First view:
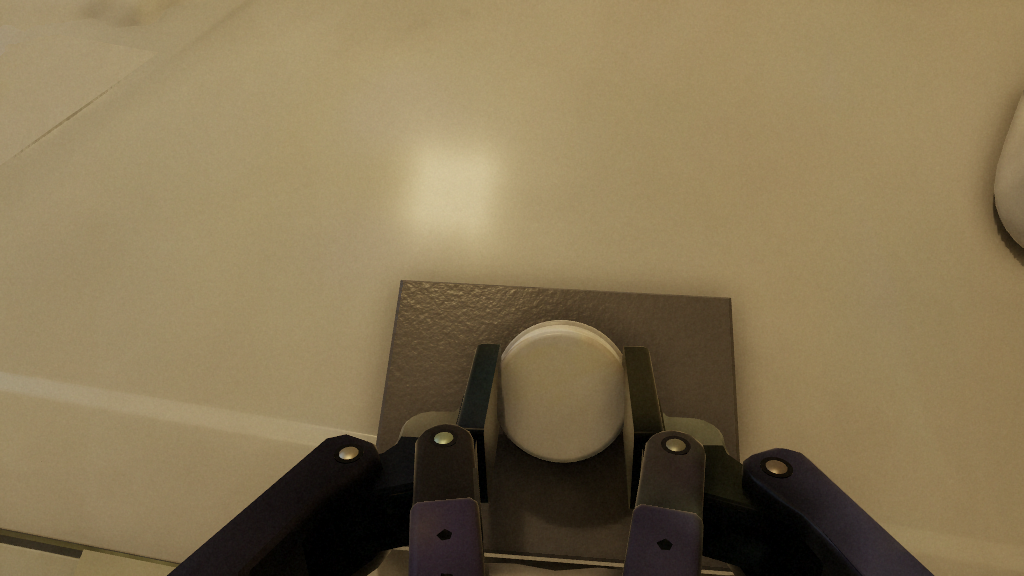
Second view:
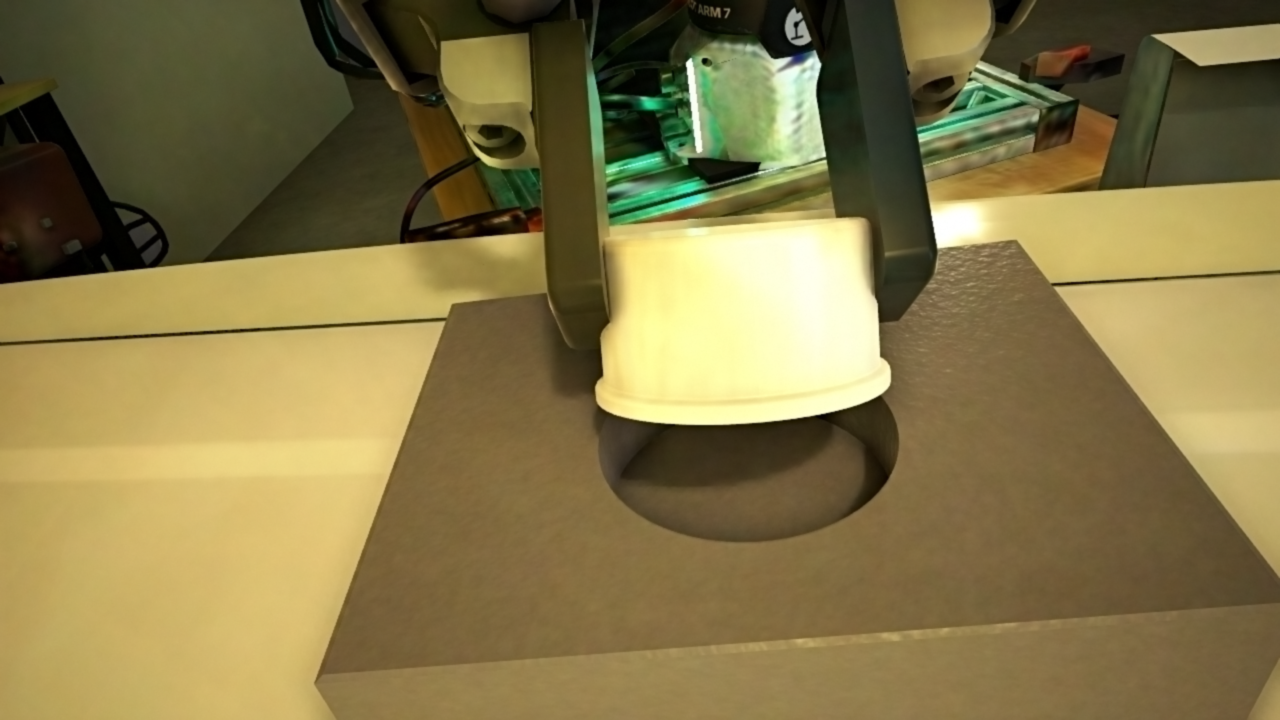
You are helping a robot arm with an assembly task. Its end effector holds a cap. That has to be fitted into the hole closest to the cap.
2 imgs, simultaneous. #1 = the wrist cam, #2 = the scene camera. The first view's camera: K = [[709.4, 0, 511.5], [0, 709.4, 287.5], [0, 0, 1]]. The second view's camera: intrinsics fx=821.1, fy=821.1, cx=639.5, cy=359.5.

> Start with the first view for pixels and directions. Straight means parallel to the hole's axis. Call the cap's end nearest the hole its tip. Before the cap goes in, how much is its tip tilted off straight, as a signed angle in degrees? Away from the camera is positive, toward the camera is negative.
+25°

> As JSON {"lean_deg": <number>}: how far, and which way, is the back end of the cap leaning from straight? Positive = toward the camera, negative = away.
{"lean_deg": 25}

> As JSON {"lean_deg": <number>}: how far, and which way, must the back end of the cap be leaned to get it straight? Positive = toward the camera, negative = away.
{"lean_deg": -25}
